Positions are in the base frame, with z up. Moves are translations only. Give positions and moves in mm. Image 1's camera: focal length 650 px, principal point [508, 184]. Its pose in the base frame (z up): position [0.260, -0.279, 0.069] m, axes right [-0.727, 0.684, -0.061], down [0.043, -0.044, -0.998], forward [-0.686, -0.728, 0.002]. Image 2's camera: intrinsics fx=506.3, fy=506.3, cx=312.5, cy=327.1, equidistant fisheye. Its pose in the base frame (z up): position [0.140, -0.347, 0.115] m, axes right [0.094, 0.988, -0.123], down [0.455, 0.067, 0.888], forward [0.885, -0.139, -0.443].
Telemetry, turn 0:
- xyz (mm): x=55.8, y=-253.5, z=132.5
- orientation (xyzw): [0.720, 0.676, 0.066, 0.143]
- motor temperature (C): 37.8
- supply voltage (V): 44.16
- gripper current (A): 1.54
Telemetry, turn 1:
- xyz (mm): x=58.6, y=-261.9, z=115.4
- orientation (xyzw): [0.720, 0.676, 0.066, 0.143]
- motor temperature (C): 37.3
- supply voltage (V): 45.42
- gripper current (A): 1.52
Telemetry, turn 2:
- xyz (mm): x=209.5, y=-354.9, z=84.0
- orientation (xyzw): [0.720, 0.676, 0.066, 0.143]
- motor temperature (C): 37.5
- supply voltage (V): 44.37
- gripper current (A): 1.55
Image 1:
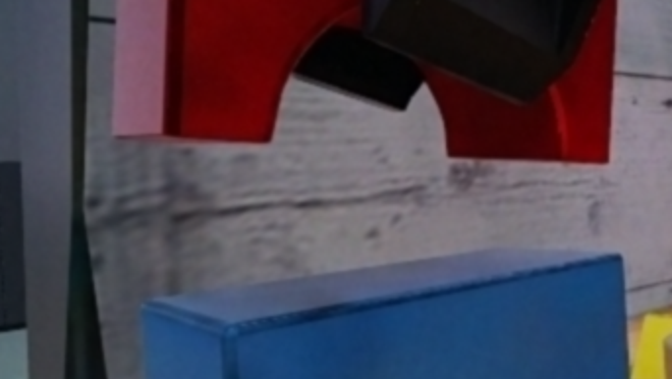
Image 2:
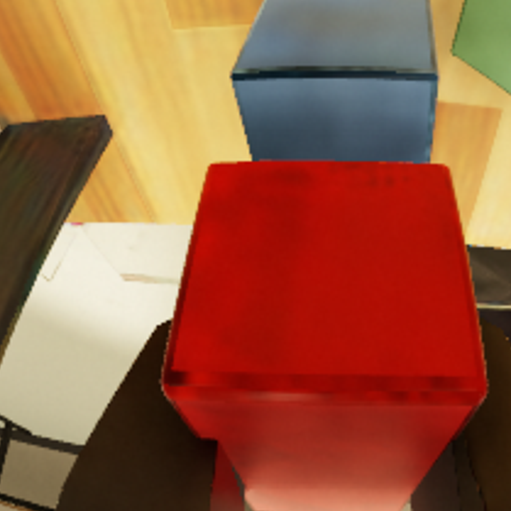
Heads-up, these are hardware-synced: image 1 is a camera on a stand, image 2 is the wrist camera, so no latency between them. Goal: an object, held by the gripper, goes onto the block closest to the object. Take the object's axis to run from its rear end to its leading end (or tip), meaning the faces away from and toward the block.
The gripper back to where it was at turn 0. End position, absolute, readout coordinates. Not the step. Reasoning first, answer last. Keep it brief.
Now at x=209.5, y=-354.9, z=84.0
Move by x=-153.7, y=101.4, z=48.5
x: 209.5 - 153.7 = 55.8
y: -354.9 + 101.4 = -253.5
z: 84.0 + 48.5 = 132.5
So: x=55.8, y=-253.5, z=132.5
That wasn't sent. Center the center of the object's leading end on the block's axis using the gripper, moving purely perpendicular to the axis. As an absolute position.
x=207.0, y=-354.3, z=84.0
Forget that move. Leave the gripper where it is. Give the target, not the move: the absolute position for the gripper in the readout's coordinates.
x=209.5, y=-354.9, z=84.0
